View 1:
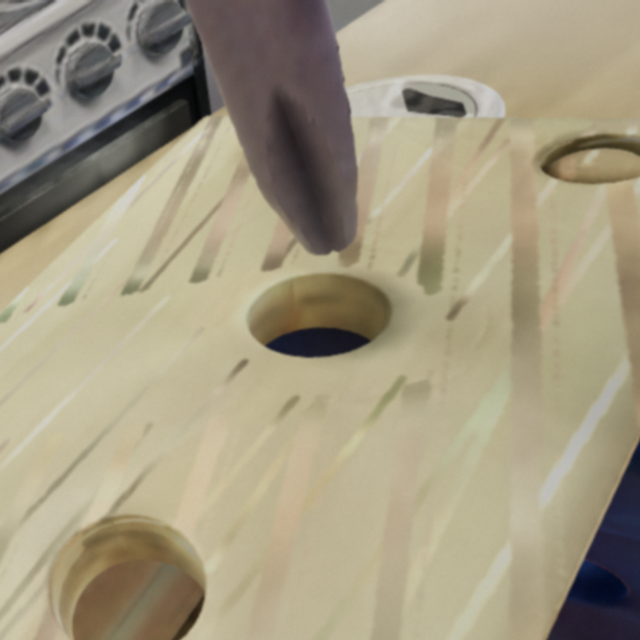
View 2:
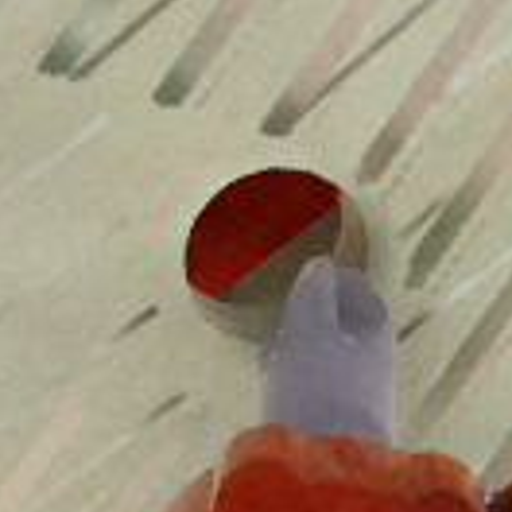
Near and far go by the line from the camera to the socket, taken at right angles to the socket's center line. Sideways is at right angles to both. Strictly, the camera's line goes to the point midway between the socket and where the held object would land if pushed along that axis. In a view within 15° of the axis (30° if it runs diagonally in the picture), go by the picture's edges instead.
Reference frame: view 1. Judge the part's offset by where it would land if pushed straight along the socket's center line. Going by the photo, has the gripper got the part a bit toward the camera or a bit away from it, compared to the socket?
A bit away from the camera, 2 mm.
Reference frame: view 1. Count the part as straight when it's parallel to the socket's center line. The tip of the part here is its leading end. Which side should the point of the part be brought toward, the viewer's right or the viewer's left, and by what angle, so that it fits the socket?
The viewer's left, 11°
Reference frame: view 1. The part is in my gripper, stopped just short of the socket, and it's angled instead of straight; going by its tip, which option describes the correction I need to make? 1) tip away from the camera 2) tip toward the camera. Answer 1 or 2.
2
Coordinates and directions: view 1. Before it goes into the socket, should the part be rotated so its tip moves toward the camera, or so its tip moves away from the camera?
It should be rotated so its tip moves toward the camera.
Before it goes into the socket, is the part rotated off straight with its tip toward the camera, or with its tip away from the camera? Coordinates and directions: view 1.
It's rotated with its tip away from the camera.
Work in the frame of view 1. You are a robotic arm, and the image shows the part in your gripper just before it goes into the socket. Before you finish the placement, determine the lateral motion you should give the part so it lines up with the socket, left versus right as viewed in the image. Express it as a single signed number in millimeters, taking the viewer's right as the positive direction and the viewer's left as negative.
-2 mm
